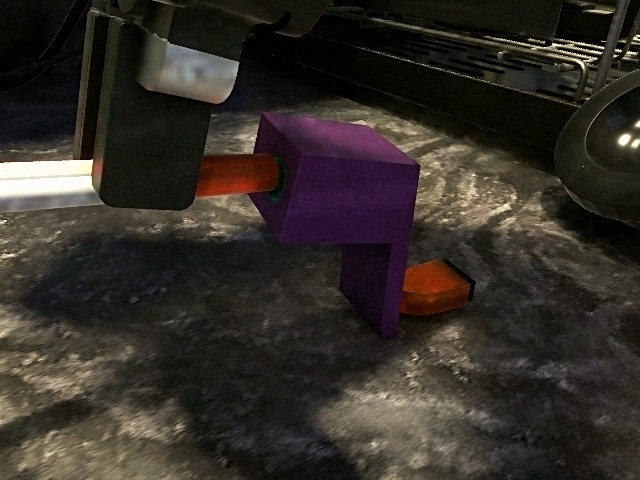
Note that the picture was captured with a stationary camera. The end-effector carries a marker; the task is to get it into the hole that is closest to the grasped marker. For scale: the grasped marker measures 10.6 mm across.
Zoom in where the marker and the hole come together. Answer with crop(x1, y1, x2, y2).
crop(170, 70, 330, 230)
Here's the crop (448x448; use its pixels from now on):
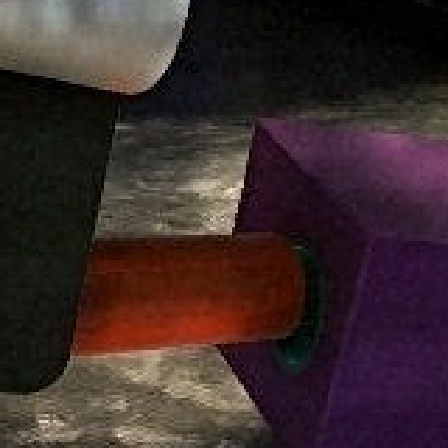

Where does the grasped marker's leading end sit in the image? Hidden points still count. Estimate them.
[278, 285]

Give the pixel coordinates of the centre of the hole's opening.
[295, 305]

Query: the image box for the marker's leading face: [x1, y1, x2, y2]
[252, 233, 307, 337]

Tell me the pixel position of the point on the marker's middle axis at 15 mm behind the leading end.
[139, 294]

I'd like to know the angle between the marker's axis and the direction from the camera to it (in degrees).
58

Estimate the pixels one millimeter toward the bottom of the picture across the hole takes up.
10.2

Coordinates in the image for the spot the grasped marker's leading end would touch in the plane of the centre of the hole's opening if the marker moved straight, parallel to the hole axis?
[297, 287]

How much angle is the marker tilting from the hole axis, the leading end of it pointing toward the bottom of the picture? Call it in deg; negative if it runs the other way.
-6

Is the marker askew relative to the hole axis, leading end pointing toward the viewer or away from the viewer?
away

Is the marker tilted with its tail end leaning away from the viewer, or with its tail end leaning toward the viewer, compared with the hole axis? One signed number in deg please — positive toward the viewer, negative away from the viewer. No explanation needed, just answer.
9

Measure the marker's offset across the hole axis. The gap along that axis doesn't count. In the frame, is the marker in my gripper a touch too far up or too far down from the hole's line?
up

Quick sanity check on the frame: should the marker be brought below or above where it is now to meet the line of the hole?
Below

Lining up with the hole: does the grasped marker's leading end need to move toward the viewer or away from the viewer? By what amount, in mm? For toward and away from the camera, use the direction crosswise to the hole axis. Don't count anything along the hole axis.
0.3 mm away
